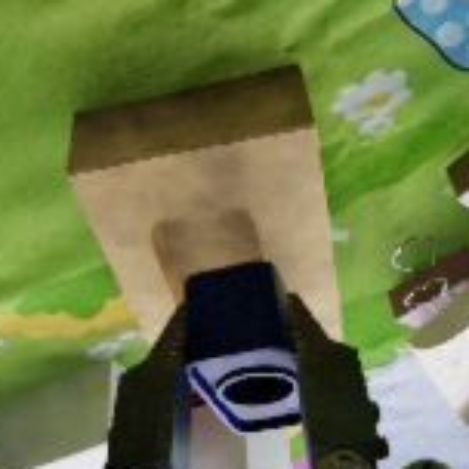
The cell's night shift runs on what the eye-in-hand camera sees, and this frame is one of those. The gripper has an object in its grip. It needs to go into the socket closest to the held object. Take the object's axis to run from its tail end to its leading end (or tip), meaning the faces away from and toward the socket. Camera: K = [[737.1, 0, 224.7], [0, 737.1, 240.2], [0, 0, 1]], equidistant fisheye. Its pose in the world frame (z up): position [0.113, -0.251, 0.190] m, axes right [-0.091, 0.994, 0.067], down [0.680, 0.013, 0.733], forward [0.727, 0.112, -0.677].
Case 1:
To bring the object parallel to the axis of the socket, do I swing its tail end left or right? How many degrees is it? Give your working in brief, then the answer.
Leading end at (250, 309)
20 mm back along its center line: (256, 379)
If it were straight, that would be at (257, 374)
The difference has a component of 1.0 px left
At about 4.11 px/mm, that's 1.0 / 4.11 = 0.2 mm
Its tail end leans asin(0.2 / 20) = 1° that way, so its leading end points right
=> Right, 1°
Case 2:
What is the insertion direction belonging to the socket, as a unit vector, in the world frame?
[0.00, 0.00, -1.00]
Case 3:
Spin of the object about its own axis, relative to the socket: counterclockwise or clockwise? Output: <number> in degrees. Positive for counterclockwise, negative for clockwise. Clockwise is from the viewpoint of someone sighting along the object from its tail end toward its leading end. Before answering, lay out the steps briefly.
Across its leading end, its midline runs from (207, 318) to (294, 300)
Matched to the socket, that would run from (206, 316) to (294, 302)
So it's rolled about 6° counterclockwise
=> +6
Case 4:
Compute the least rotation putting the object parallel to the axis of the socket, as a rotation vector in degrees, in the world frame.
[0, -6, 0]
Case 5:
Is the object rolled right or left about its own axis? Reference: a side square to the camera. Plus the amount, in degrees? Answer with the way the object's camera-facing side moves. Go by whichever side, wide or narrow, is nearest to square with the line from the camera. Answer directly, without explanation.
Left, 13°
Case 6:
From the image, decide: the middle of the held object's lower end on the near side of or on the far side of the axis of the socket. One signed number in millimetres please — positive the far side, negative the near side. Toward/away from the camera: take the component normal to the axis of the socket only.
-0.1
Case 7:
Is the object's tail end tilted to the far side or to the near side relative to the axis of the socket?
Far side
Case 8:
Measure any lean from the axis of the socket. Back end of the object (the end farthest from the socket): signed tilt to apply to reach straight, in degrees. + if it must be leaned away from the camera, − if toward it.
-6°
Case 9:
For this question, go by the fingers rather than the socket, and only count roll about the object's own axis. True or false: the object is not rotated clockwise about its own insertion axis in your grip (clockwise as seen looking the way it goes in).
True
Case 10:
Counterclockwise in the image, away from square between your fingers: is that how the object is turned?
Yes
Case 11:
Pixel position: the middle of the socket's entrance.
(216, 277)
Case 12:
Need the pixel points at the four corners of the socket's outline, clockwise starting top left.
(143, 224), (250, 204), (278, 322), (189, 337)
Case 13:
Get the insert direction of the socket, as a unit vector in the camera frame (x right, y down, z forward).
[-0.07, -0.73, 0.68]
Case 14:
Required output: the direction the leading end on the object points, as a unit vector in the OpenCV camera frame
[-0.06, -0.80, 0.59]
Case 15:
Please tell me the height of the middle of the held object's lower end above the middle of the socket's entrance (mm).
11.8 mm
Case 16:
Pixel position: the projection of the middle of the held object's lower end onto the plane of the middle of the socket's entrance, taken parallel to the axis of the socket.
(246, 274)
